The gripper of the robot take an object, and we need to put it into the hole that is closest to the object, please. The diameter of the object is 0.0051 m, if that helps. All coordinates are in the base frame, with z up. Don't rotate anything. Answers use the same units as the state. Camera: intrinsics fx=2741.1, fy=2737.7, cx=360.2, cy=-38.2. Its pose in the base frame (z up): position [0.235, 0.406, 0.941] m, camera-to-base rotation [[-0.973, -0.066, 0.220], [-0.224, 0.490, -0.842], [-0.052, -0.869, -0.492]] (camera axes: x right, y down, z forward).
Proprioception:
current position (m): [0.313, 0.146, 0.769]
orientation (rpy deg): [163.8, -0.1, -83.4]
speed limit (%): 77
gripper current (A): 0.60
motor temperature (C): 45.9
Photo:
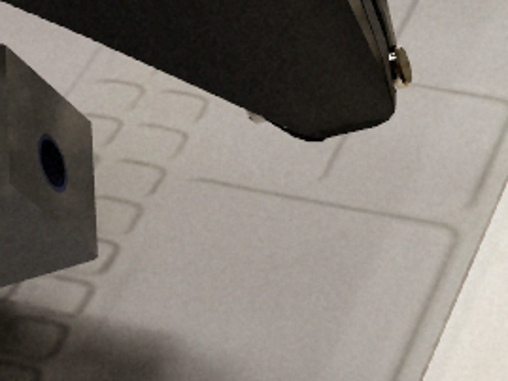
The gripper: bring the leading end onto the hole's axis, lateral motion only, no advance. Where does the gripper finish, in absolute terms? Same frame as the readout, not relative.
[0.313, 0.146, 0.769]
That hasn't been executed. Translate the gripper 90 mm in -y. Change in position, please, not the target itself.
[0.000, -0.090, 0.000]
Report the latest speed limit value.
77%
